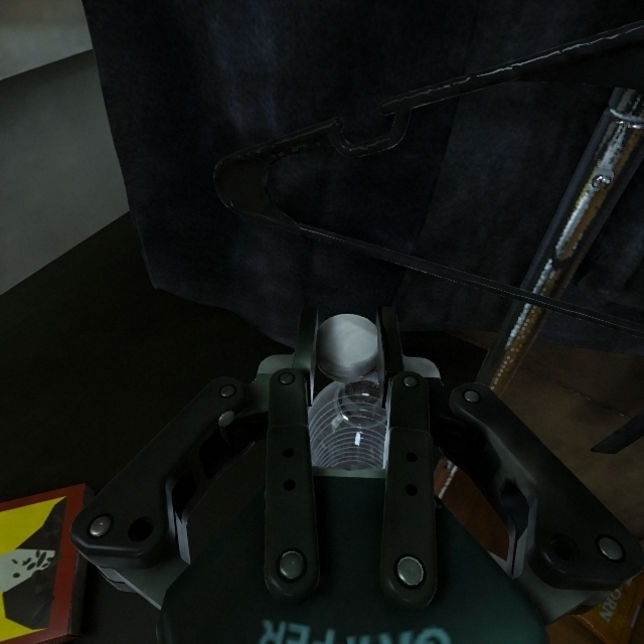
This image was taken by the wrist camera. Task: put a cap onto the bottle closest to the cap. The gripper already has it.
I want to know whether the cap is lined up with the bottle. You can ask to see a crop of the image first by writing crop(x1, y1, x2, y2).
crop(270, 260, 430, 420)
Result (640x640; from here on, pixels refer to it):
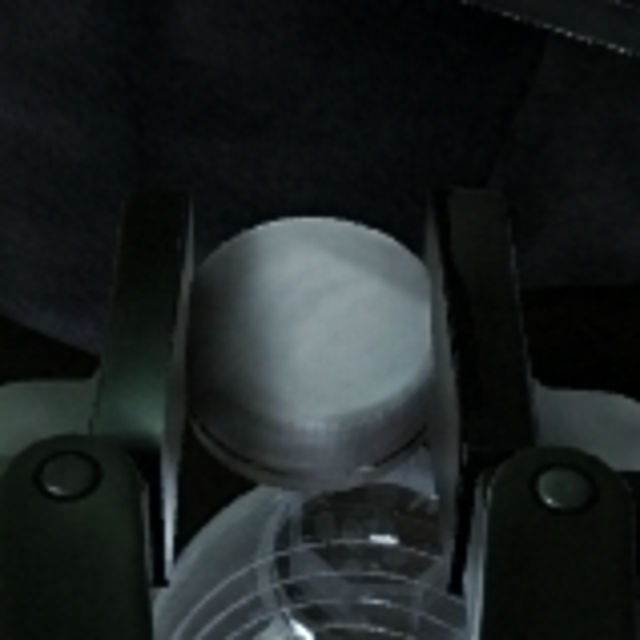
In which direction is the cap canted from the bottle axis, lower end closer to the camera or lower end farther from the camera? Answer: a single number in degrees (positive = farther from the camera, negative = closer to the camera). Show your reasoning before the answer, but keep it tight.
Lower end at (311, 380)
10 mm back along its center line: (313, 324)
If it were straight, that would be at (313, 324)
The difference has a component of 0.1 px closer to the camera
At about 7.68 px/mm, that's 0.1 / 7.68 = 0.0 mm
Its upper end leans asin(0.0 / 10) = 0° that way
So: 0
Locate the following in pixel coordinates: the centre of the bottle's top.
(379, 513)
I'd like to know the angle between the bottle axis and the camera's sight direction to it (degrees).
31
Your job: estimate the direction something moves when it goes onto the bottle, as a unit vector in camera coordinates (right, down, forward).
[0.03, 0.65, 0.76]
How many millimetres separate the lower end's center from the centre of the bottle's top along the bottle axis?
26.0 mm
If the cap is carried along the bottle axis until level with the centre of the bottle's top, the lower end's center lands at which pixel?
(307, 507)
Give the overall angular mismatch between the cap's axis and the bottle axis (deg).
0
